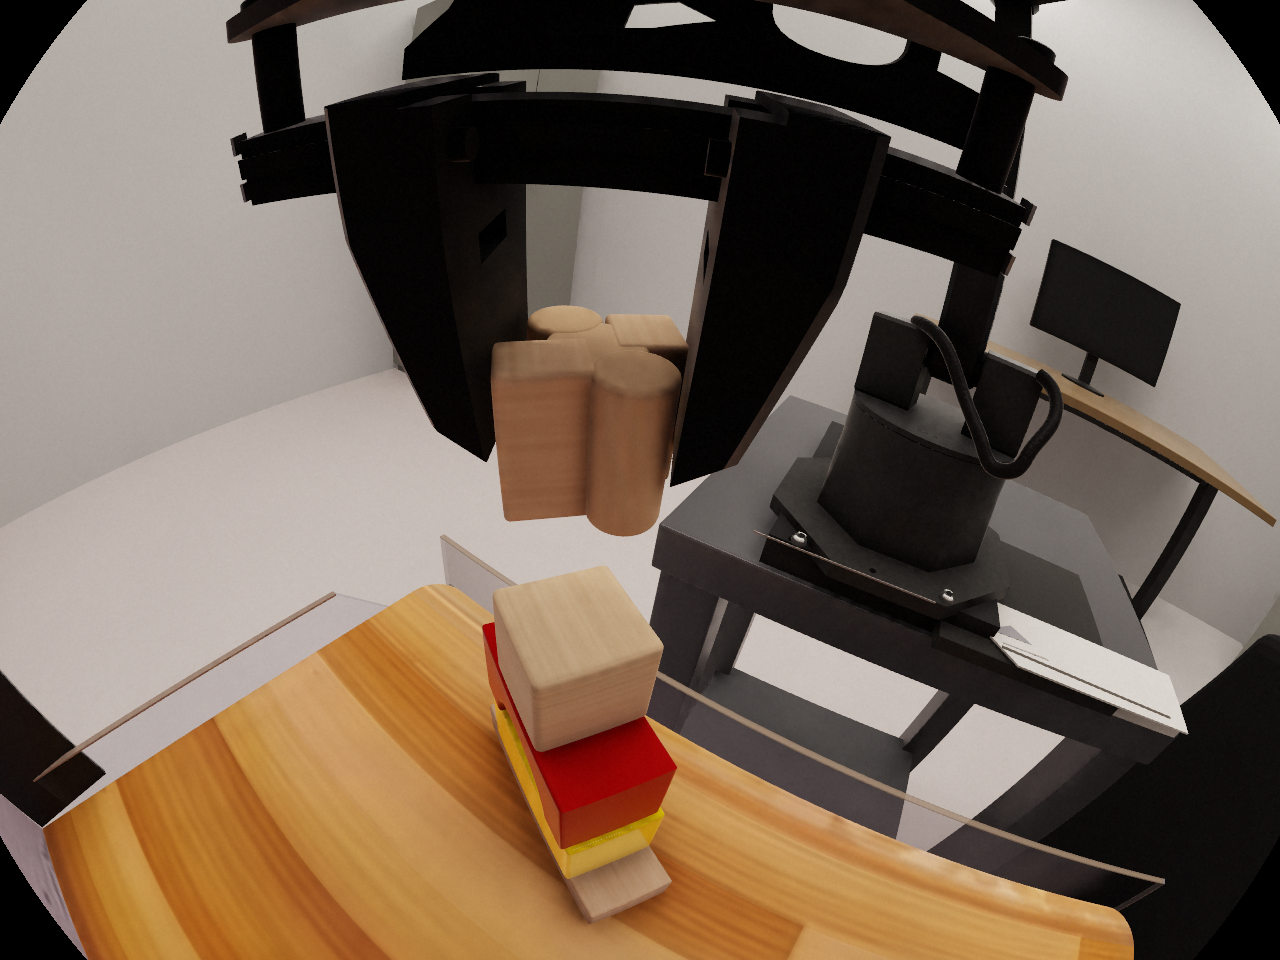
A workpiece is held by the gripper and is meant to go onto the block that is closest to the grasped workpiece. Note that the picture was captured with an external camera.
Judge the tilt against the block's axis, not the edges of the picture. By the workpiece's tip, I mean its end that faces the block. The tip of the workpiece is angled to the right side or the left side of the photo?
It is angled to the right side.

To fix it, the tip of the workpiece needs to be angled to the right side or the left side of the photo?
It needs to be angled to the left side.
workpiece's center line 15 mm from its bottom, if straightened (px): [595, 396]
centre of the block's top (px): [575, 616]
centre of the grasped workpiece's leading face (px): [587, 476]

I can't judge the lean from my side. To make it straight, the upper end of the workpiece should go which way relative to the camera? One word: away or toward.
away

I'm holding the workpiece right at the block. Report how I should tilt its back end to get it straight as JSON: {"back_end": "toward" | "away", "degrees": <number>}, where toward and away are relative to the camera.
{"back_end": "away", "degrees": 10.2}

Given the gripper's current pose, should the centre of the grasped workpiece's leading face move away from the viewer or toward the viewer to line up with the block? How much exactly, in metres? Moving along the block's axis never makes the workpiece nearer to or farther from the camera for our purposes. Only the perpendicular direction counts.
toward, 0.0003 m
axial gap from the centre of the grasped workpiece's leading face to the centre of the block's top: 0.0344 m
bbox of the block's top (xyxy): [491, 561, 667, 685]
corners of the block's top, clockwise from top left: [491, 586], [607, 561], [667, 644], [534, 685]
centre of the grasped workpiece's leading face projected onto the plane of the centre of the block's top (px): [575, 615]
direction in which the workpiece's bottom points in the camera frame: [-0.10, 0.76, 0.65]
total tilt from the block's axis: 10.5 deg
